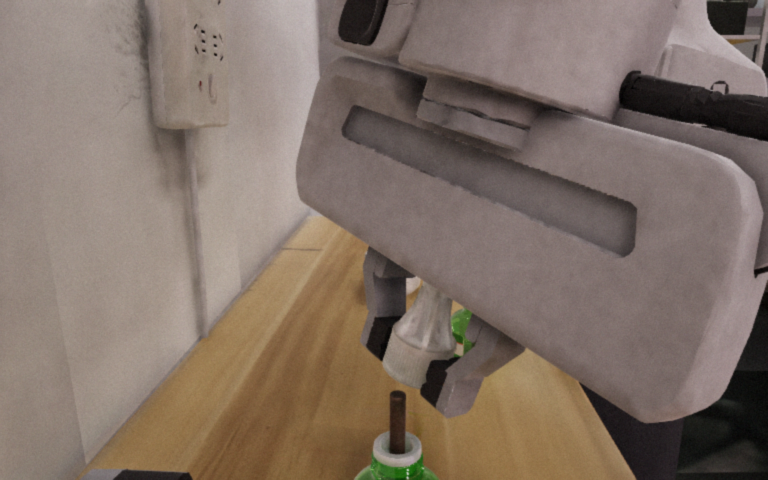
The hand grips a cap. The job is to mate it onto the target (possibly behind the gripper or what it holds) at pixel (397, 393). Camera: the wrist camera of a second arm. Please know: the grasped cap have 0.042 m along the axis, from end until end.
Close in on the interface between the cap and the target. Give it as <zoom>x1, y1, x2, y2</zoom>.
<zoom>350, 290, 490, 430</zoom>
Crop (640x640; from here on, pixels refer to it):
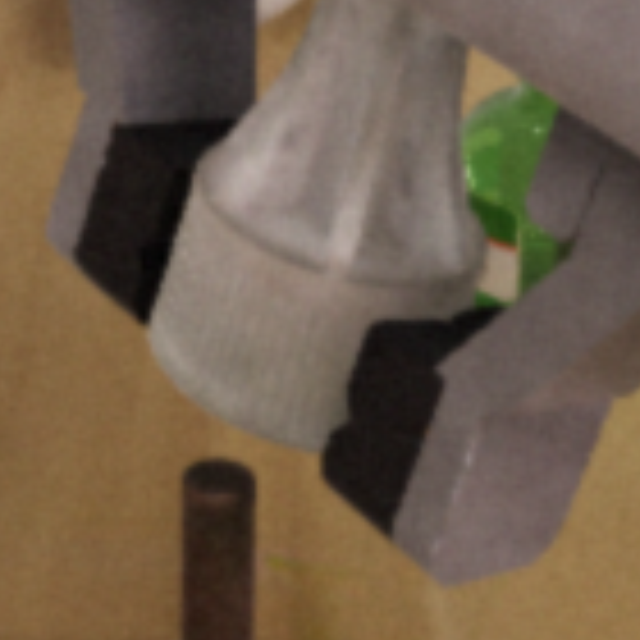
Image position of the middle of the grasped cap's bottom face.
[297, 366]
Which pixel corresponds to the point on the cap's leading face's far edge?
[297, 290]
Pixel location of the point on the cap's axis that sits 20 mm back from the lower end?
[350, 178]
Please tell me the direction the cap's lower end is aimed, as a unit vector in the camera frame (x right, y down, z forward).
[-0.23, 0.93, 0.30]
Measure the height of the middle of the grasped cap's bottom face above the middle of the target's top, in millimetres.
9
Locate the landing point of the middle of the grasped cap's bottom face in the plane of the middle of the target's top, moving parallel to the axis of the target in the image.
[295, 451]
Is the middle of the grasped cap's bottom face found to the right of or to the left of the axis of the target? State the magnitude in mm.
7 mm right
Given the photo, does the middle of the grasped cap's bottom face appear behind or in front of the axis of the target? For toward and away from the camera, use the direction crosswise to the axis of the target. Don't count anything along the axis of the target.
Behind
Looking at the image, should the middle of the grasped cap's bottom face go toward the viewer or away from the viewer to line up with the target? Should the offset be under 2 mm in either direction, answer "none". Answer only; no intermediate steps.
Toward
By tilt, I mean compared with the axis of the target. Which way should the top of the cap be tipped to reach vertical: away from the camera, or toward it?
away
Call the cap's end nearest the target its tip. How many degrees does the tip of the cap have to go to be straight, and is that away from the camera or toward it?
3°, toward the camera
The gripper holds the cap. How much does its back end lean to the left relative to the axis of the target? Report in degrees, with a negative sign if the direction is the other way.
-13
